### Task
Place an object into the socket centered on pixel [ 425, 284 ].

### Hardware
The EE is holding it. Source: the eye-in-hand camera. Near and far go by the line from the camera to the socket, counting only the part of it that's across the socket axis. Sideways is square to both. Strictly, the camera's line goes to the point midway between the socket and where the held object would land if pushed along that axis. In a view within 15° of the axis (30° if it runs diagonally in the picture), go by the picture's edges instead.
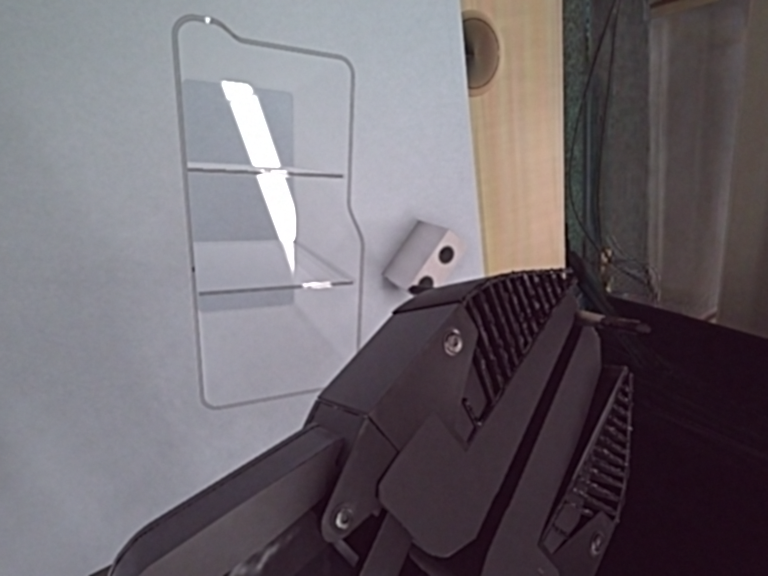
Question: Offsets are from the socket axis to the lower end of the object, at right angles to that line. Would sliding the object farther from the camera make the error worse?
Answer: No

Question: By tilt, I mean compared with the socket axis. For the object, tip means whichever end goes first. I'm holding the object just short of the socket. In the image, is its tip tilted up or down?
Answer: Down

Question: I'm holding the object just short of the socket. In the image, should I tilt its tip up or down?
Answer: Up

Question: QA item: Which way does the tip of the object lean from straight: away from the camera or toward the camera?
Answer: The tip leans 11° away from the camera.
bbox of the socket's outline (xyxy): [418, 276, 433, 292]
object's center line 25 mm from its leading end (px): x=430, y=292
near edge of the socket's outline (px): x=419, y=281
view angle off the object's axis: 24°
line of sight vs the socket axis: 35°
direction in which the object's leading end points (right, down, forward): [-0.34, -0.07, 0.94]
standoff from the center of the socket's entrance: 1 mm
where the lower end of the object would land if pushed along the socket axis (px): x=411, y=289
